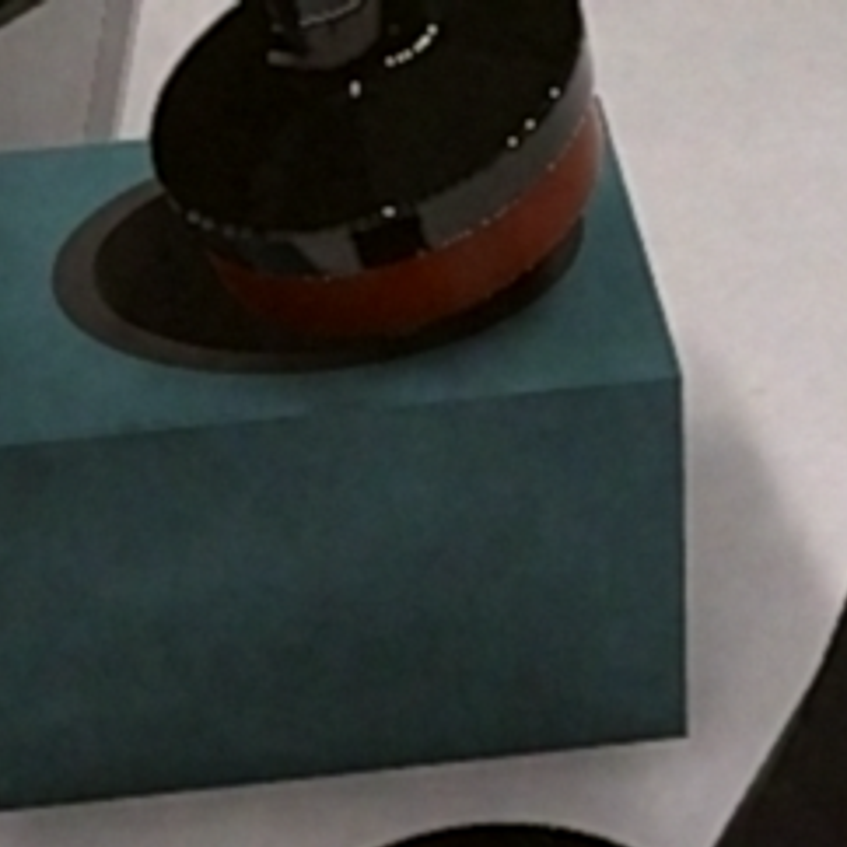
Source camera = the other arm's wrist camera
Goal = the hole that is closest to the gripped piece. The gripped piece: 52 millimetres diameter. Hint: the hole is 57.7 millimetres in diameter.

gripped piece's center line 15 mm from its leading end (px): (362, 79)
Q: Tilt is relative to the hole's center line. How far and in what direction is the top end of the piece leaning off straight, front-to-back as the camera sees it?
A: 13° toward the camera
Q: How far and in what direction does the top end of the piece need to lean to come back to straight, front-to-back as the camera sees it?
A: 13° away from the camera
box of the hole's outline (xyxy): [91, 148, 542, 353]
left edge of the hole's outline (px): (91, 267)
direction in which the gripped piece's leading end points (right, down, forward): [0.25, 0.50, 0.83]
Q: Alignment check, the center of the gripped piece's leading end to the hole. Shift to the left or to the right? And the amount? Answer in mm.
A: 11 mm left
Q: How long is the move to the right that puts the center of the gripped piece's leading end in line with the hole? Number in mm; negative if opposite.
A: -11
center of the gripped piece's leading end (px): (404, 186)
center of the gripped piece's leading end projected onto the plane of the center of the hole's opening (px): (414, 268)
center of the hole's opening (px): (318, 242)
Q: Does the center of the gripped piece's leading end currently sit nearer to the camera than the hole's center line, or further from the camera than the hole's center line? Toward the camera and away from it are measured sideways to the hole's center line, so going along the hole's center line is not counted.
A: nearer
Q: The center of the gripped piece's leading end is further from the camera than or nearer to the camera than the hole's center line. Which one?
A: nearer
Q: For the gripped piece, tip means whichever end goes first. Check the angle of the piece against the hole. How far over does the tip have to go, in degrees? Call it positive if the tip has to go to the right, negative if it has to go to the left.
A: -13°
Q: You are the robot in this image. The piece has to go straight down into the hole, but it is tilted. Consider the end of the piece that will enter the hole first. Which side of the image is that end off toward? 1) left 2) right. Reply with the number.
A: 2
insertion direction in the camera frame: [0.05, 0.72, 0.69]
